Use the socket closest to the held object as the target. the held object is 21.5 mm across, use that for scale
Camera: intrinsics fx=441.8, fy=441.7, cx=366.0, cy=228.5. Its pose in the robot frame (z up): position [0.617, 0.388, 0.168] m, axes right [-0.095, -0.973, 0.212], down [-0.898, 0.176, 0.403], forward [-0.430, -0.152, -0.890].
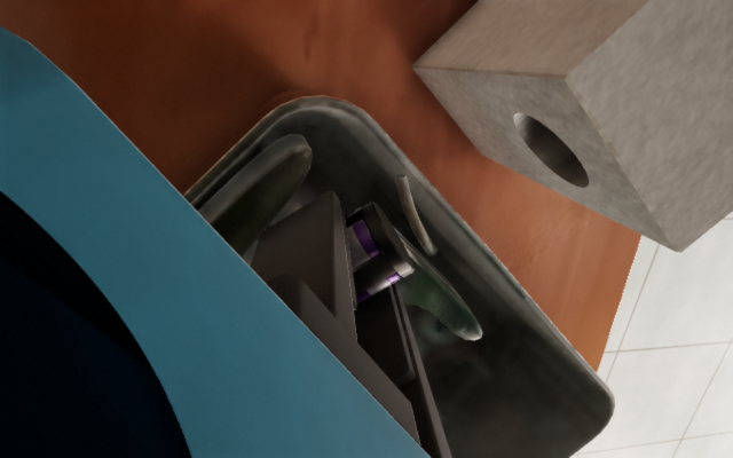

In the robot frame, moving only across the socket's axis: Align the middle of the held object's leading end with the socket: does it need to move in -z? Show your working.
Move down in the image ≈ 10.3 mm, along [-0.69, -0.50, 0.53]
Move away from the camera ≈ -2.4 mm, along [-0.42, -0.31, -0.85]
z: 10.3 × 0.53 + -2.4 × -0.85 = 7.5 mm
So: no

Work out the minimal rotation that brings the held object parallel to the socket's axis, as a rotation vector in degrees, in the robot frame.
[5, 3, 10]

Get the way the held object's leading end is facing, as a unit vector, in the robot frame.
[0.44, -0.89, 0.10]

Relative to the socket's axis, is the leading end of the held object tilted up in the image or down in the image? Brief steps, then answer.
Leading end at (394, 235)
10 mm back along its center line: (362, 254)
If it were straight, that would be at (366, 260)
The difference has a component of 7.4 px up in the image
At about 3.73 px/mm, that's 7.4 / 3.73 = 2.0 mm
Its tail end leans asin(2.0 / 10) = 12° that way, so its leading end points down in the image
So: down

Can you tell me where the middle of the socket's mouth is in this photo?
(549, 150)

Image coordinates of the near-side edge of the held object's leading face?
(389, 236)

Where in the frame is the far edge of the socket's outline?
(538, 157)

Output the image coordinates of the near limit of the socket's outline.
(563, 141)

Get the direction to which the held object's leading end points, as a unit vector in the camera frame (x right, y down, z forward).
[0.85, -0.51, -0.15]

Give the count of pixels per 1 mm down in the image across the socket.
4.1

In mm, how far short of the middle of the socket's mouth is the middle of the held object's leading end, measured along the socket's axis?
42.4 mm

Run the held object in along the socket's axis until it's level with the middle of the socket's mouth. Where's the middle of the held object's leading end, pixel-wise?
(518, 122)

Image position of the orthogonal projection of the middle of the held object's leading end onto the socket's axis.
(420, 265)
